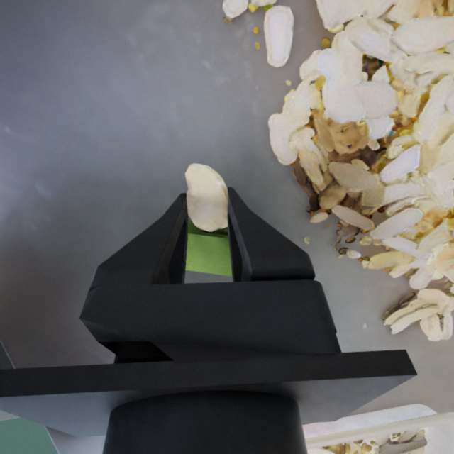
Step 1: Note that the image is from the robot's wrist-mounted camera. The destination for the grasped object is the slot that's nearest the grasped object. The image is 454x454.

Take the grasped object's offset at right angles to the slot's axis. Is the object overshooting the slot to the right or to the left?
left

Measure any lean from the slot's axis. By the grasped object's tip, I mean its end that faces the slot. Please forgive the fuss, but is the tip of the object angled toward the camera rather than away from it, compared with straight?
No

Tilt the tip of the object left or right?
Left

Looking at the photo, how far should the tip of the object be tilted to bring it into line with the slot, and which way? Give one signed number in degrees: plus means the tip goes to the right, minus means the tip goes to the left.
-9°
